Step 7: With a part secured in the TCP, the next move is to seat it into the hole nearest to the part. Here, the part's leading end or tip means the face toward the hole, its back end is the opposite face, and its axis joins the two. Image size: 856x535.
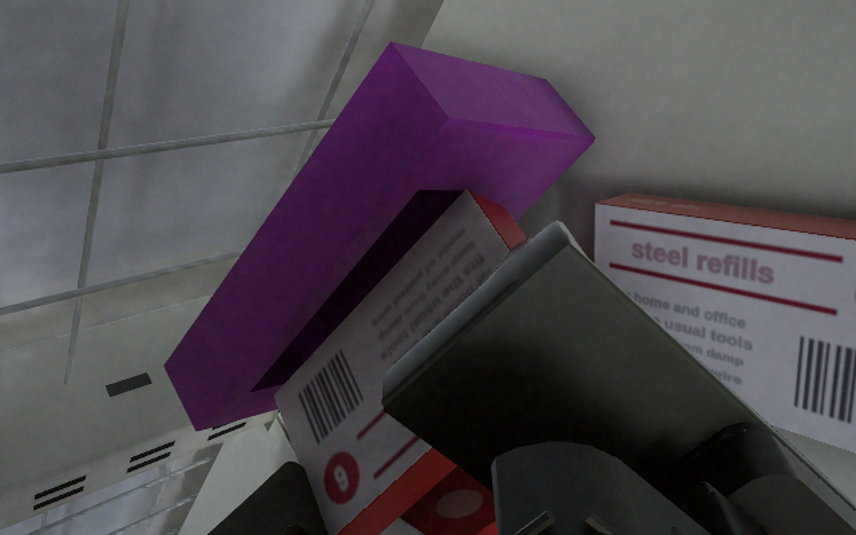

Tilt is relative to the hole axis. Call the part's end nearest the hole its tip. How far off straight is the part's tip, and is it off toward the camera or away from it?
15°, away from the camera
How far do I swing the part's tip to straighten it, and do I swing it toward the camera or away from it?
15°, toward the camera
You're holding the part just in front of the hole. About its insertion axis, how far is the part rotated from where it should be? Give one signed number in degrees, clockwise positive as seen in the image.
+10°
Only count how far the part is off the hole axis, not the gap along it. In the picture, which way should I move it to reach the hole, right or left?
left
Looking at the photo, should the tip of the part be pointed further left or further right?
It should be pointed further left.
